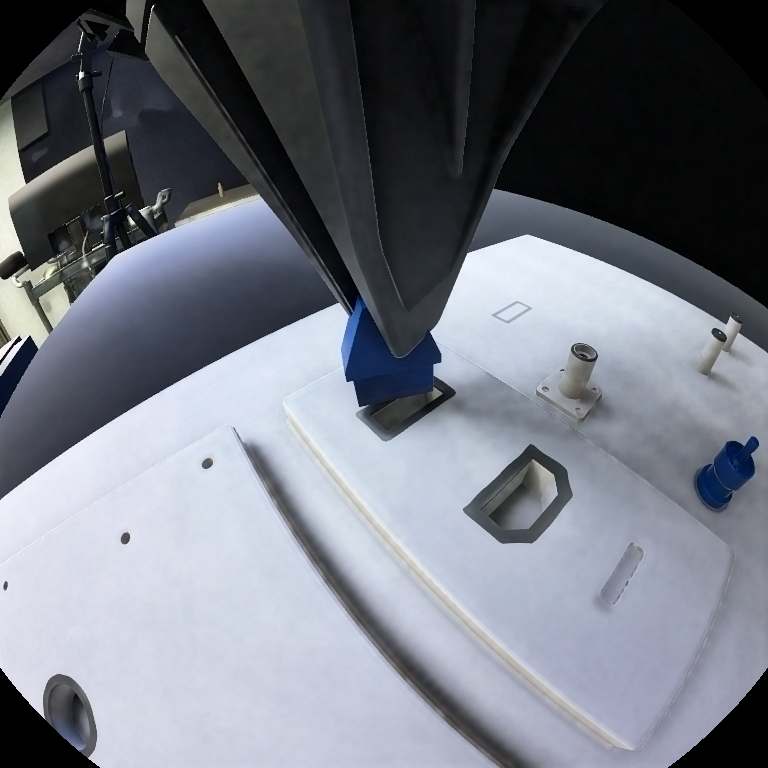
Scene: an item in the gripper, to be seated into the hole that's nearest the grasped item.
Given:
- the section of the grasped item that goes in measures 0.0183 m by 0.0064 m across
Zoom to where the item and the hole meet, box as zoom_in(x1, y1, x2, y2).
zoom_in(320, 290, 480, 450)
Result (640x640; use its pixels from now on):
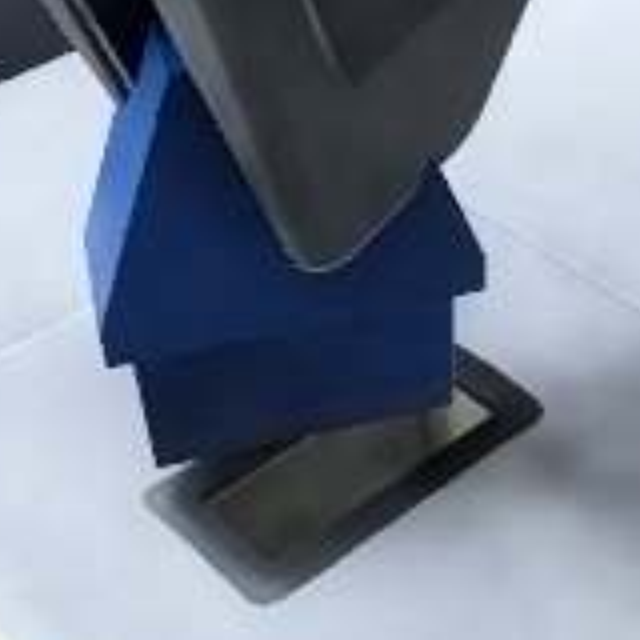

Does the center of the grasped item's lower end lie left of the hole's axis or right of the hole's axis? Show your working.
Lower end at (295, 400), hole at (351, 452)
Gap along the axis ≈ 4.7 mm
Pushed straight in, it lands at (300, 454)
Its miss has a component of 51.5 px left
Scale that way ≈ 15.77 px/mm
Offset = 51.5 / 15.77 = 3.3 mm
So: Left

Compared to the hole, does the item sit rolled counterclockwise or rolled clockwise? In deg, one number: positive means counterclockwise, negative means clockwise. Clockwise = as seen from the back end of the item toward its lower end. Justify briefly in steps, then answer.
Across its lower end, its midline runs from (148, 431) to (439, 370)
Matched to the hole, that would run from (173, 475) to (406, 332)
So it's rolled about 26° clockwise
So: -26

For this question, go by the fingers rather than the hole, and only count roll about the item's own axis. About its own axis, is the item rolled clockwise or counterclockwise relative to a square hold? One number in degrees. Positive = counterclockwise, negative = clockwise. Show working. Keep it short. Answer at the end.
Across its lower end, its midline runs from (148, 431) to (439, 370)
Square in the fingers, that would run from (176, 478) to (403, 330)
So it's rolled about 28° clockwise
So: -28

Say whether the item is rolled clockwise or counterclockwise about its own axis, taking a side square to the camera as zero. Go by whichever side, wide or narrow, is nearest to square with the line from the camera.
Counterclockwise

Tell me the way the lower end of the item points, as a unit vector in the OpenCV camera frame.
[0.10, 0.73, 0.67]

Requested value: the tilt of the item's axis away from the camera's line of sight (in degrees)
46

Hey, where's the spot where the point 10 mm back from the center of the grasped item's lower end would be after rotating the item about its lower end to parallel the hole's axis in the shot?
(284, 271)
